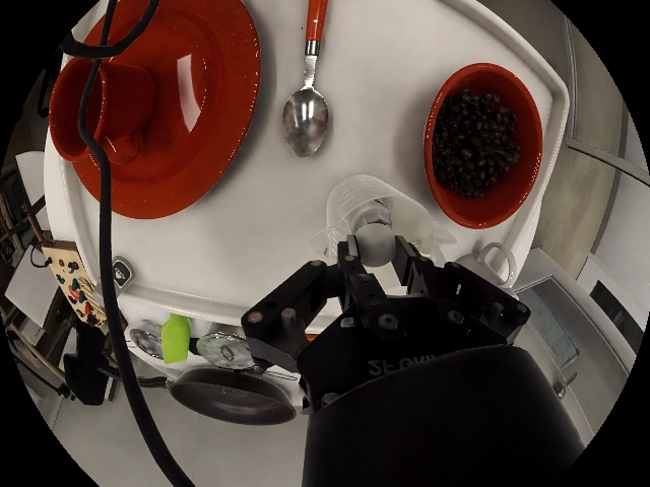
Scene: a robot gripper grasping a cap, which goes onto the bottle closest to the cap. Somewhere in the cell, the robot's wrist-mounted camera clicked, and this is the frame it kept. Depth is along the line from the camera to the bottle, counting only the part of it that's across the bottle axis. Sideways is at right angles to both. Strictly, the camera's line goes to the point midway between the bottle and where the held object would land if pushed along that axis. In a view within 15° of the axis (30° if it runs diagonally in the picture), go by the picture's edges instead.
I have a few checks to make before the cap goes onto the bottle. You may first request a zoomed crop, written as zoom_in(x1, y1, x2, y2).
zoom_in(320, 180, 430, 290)
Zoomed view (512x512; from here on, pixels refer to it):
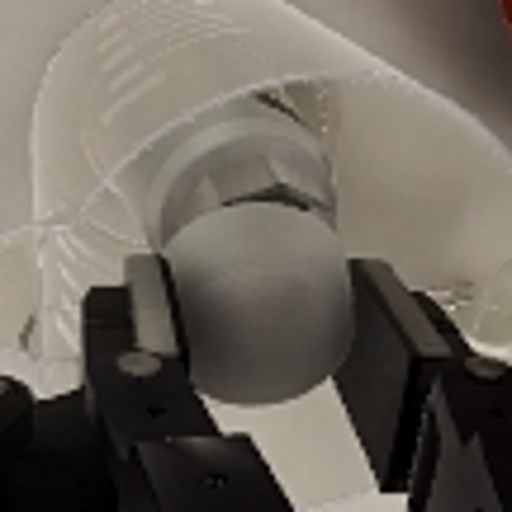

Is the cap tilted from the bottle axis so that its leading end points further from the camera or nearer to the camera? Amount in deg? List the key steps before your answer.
Leading end at (250, 283)
10 mm back along its center line: (259, 325)
If it were straight, that would be at (268, 316)
The difference has a component of 4.2 px further from the camera
At about 5.19 px/mm, that's 4.2 / 5.19 = 0.8 mm
Its tail end leans asin(0.8 / 10) = 5° that way, so its leading end points nearer to the camera
Answer: nearer, 5°

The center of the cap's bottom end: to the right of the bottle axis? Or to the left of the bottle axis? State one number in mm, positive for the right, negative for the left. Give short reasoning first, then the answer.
Leading end at (250, 283), bottle at (268, 254)
Gap along the axis ≈ 6.2 mm
Pushed straight on, it lands at (240, 264)
Its miss has a component of 29.1 px to the left
Scale that way ≈ 6.03 px/mm
Offset = 29.1 / 6.03 = 4.8 mm
Answer: -4.8

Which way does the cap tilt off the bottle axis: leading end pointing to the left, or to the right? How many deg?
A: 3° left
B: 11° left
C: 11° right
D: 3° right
C

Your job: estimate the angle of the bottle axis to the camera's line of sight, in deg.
34°

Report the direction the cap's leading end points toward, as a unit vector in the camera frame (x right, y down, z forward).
[0.03, -0.65, 0.76]

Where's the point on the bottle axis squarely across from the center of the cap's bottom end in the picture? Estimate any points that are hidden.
(279, 273)
